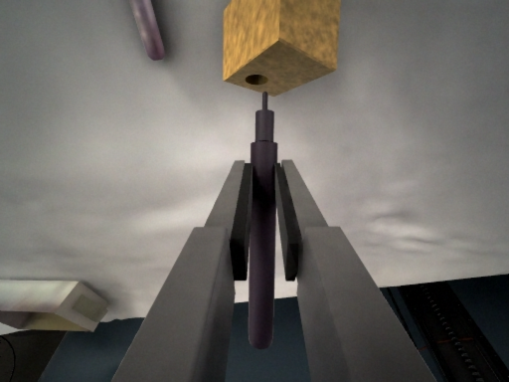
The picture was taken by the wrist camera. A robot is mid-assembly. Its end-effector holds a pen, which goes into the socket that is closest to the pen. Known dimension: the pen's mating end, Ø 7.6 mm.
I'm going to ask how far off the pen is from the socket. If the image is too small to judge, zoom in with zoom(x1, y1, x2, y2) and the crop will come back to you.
zoom(170, 40, 300, 170)
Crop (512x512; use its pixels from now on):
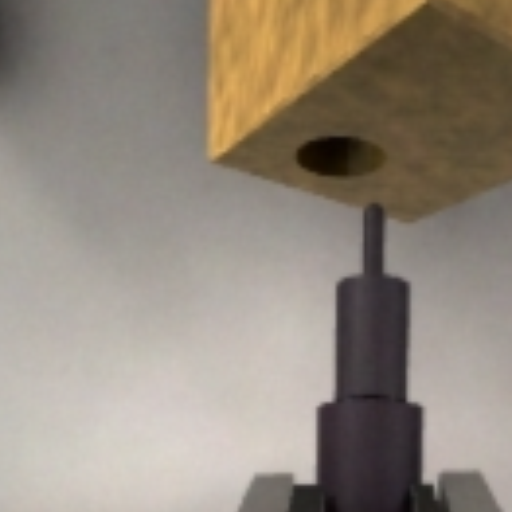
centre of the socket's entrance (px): [340, 158]
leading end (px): [374, 203]
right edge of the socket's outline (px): [386, 158]
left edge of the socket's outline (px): [294, 157]
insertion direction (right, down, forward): [0.02, -0.99, -0.11]
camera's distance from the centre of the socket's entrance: 9.6 cm
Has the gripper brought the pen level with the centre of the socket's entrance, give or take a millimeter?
no
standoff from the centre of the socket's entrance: 6.6 mm
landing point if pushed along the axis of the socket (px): [376, 135]
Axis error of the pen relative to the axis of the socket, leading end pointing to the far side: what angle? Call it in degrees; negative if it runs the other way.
2
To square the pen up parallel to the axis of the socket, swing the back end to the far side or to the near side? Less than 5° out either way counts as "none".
none
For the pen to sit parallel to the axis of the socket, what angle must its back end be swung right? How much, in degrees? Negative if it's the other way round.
0
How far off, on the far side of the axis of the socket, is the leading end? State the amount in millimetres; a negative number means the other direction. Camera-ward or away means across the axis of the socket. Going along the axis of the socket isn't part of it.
-5.3
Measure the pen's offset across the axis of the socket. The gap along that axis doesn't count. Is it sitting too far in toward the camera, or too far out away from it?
Too far in toward the camera
